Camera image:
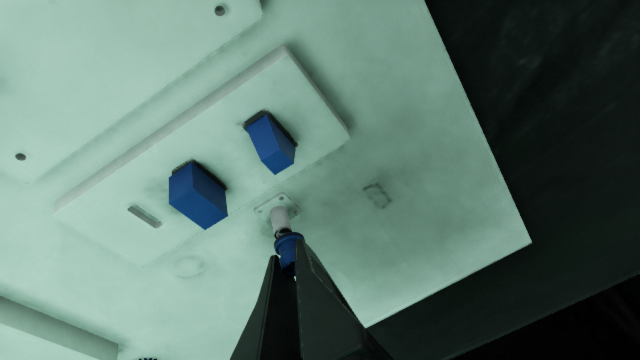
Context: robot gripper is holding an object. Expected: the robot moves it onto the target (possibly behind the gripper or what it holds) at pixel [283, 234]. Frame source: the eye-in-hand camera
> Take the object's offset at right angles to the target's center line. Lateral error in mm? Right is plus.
1.7 mm
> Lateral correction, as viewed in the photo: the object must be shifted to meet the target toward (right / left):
Left
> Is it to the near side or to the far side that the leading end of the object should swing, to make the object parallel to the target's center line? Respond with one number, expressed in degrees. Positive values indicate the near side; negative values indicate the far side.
-4
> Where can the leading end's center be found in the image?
(288, 241)
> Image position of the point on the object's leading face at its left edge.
(273, 245)
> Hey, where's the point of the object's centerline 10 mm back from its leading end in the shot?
(294, 259)
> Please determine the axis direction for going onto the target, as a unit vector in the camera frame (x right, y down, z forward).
[-0.22, -0.67, 0.71]
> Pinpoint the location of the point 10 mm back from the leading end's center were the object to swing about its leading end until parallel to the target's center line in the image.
(292, 258)
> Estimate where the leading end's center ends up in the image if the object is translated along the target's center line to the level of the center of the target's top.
(287, 236)
